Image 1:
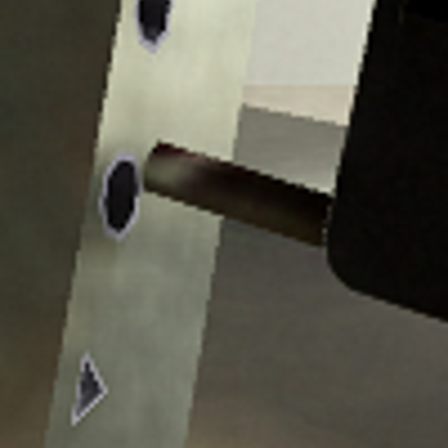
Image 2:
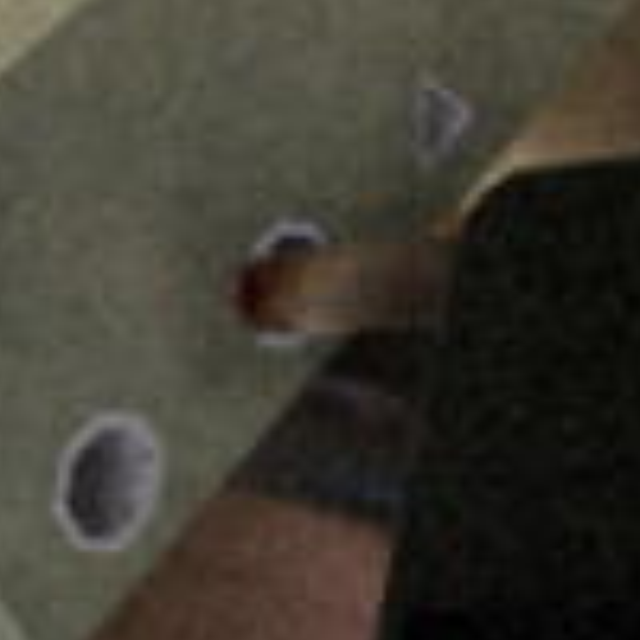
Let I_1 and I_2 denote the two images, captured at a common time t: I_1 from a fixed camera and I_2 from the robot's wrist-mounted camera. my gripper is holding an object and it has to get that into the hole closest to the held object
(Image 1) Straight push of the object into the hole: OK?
Not yet. Tilt the object's tail end 11.0° toward the top of the picture and 3.9° toward the viewer, pivoting on its leading end. Shift the object 2.5 mm toward the bottom of the picture and 2.3 mm toward the viewer. Then guide it straight in.

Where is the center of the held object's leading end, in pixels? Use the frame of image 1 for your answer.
(154, 166)

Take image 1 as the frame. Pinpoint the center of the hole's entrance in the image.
(121, 195)

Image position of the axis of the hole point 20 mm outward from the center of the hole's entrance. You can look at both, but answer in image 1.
(364, 223)

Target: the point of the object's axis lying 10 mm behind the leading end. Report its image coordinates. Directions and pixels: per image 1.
(270, 204)

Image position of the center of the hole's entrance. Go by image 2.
(289, 285)

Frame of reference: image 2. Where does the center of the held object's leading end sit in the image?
(265, 294)

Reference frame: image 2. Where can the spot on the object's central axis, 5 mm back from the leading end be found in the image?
(344, 287)

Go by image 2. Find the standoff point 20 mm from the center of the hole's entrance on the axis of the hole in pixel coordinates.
(598, 332)

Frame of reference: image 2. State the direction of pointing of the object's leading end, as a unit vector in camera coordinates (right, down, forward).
[-0.89, 0.09, 0.45]

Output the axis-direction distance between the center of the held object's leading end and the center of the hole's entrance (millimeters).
1.4 mm

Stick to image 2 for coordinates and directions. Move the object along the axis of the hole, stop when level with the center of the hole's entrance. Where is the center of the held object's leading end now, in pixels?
(244, 291)

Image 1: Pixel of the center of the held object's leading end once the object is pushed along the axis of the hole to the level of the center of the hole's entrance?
(137, 164)
